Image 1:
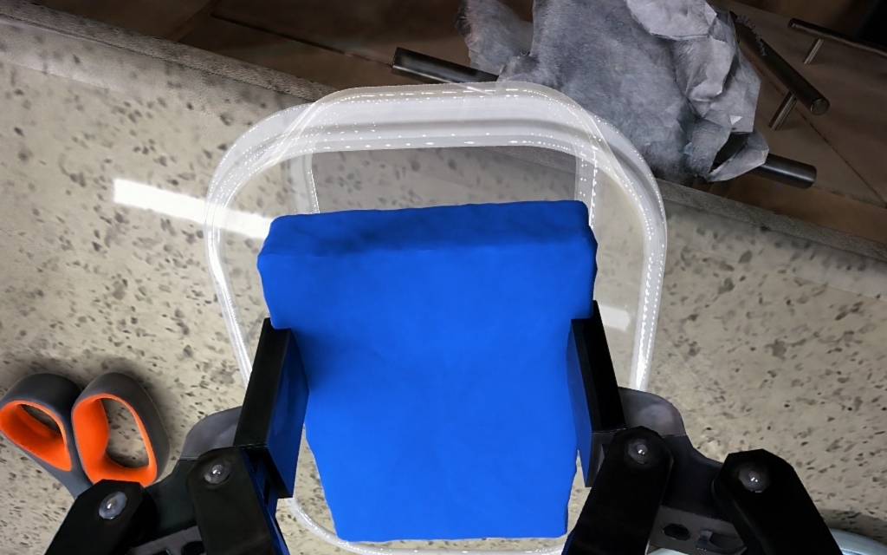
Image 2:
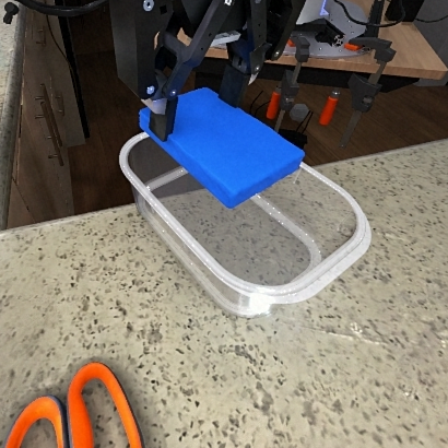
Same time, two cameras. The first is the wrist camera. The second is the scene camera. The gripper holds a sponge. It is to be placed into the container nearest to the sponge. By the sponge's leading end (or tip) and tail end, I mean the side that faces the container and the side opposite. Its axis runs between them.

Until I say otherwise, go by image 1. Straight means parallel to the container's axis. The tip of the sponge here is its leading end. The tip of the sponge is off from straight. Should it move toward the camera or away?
away

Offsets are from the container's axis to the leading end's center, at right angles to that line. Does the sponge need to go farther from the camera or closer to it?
Farther from the camera, by 25 mm.

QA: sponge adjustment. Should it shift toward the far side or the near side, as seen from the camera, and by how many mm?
Far side, 25 mm

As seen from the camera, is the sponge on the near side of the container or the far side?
near
